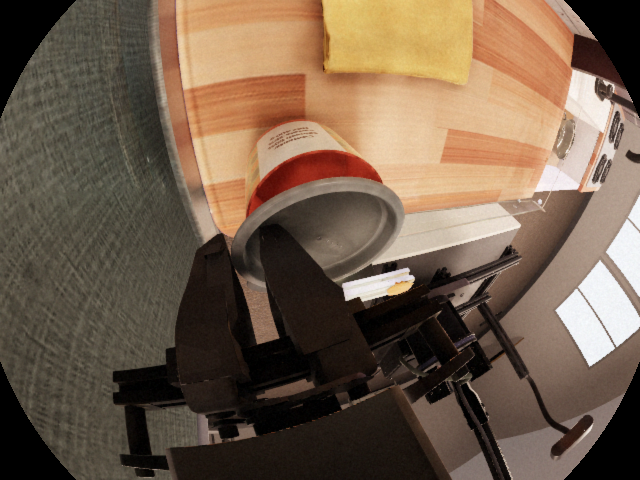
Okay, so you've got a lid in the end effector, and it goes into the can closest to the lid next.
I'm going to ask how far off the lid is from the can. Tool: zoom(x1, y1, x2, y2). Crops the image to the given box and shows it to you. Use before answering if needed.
zoom(170, 30, 480, 340)
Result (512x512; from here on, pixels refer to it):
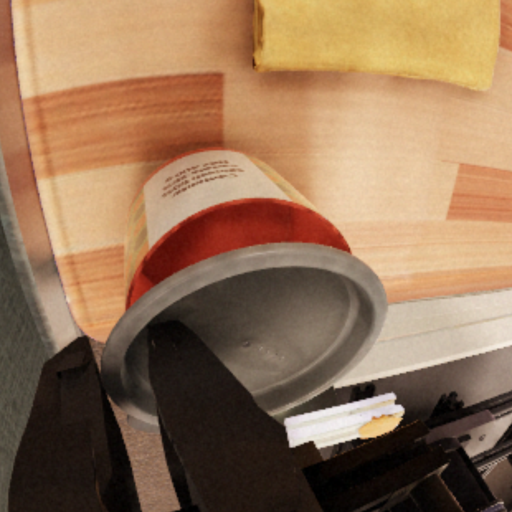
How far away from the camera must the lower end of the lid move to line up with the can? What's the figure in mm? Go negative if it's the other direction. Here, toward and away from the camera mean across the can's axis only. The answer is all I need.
+4
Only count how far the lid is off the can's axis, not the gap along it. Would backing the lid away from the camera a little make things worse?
No
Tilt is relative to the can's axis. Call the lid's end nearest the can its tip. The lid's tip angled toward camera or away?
toward
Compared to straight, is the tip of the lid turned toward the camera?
Yes
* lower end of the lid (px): [245, 340]
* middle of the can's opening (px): [248, 313]
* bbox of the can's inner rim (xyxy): [129, 202, 352, 393]
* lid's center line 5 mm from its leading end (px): [251, 357]
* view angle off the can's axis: 40 deg
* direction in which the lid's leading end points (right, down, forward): [-0.27, -0.80, 0.54]
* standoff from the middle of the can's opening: 13 mm
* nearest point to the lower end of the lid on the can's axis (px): [262, 345]
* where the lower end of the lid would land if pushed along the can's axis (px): [232, 308]
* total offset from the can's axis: 5 mm
